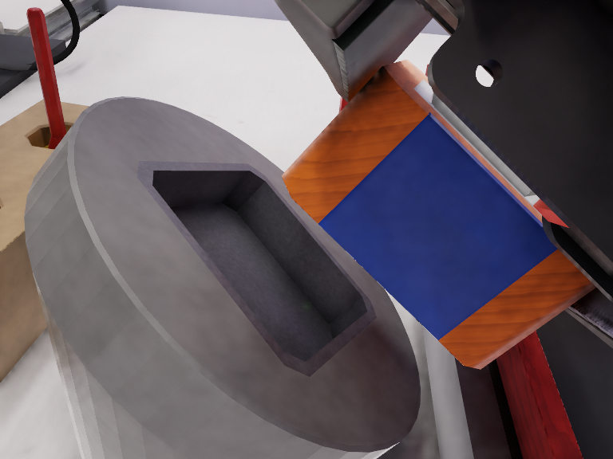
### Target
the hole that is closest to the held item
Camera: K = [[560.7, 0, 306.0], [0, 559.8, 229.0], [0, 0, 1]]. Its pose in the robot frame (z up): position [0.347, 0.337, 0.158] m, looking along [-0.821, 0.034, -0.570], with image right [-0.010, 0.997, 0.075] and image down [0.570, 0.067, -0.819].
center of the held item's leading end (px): (393, 236)
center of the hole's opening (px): (272, 248)
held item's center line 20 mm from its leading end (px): (450, 185)
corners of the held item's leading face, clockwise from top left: (273, 181), (334, 136), (474, 273), (480, 382)
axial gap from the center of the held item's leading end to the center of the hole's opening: 31 mm
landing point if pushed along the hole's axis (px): (314, 307)

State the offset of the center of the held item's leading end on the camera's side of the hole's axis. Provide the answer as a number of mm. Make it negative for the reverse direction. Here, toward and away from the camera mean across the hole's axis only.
7

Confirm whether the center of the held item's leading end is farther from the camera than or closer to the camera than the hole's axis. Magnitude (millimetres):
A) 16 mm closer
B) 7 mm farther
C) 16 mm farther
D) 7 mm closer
D

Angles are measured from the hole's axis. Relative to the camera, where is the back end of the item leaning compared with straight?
Toward the camera

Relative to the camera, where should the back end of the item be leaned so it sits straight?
Away from the camera

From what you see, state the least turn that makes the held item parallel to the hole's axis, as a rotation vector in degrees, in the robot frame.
[-2, -2, 1]

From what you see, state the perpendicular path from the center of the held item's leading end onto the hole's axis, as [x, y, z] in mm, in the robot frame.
[-15.2, -13.1, 8.5]

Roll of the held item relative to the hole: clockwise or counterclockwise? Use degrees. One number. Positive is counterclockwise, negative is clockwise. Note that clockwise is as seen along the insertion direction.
14

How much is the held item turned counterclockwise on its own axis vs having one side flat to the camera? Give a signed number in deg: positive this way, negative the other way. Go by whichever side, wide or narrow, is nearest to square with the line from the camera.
9

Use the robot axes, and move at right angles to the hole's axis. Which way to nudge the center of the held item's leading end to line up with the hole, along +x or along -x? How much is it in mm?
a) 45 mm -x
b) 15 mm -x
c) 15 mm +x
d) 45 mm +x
b
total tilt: 3°
